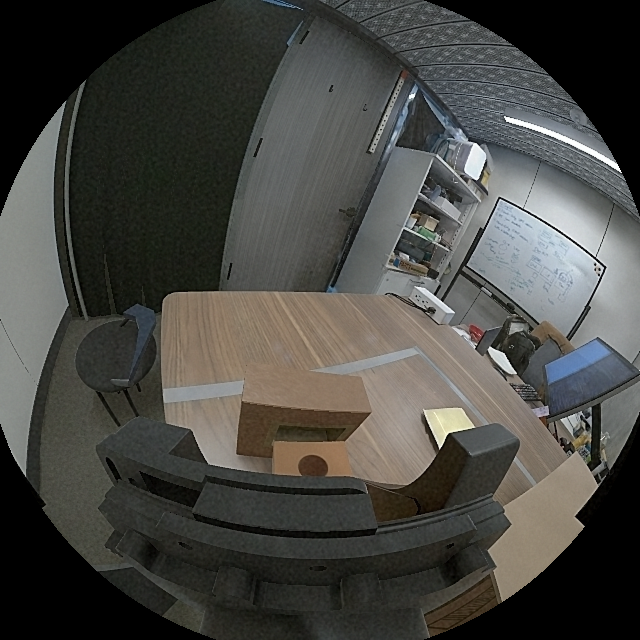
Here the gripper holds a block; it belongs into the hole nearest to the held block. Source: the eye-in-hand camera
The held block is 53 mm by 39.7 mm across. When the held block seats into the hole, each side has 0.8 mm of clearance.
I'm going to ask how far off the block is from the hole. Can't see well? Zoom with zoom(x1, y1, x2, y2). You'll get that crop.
zoom(250, 350, 400, 500)
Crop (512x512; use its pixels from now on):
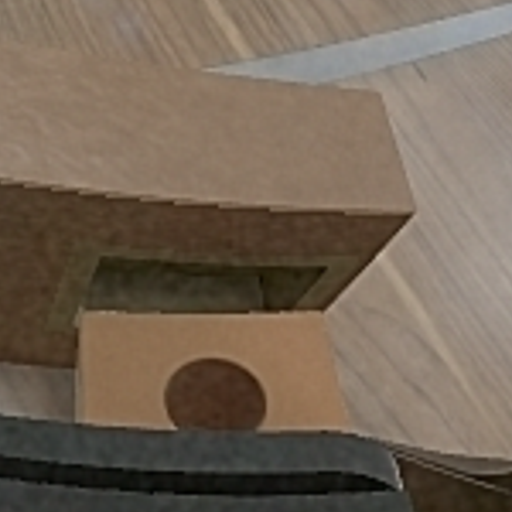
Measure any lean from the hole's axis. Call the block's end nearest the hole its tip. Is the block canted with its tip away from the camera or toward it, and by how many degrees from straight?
Tip away from the camera, 6°
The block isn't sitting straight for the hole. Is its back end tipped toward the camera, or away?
Toward
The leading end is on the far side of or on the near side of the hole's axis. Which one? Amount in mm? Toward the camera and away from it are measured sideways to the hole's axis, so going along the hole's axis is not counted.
Near side, 3.8 mm
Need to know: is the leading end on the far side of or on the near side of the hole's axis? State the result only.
Near side
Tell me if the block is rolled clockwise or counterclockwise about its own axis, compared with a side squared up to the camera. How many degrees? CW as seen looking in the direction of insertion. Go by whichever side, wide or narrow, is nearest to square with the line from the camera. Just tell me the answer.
Clockwise, 10 degrees
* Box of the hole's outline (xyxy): [71, 255, 328, 334]
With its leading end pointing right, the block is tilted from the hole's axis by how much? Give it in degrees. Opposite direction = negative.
0
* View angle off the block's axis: 63 degrees
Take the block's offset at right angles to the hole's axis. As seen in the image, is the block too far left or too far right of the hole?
Too far left
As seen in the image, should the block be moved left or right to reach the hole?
Right
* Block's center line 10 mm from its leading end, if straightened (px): [196, 391]
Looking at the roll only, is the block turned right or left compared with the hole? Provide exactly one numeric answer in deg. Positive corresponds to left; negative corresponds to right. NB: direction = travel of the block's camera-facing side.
7
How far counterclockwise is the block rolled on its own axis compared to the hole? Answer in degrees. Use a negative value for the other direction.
7
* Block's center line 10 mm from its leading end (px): [196, 390]
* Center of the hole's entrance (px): [195, 301]
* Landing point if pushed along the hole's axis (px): [186, 295]
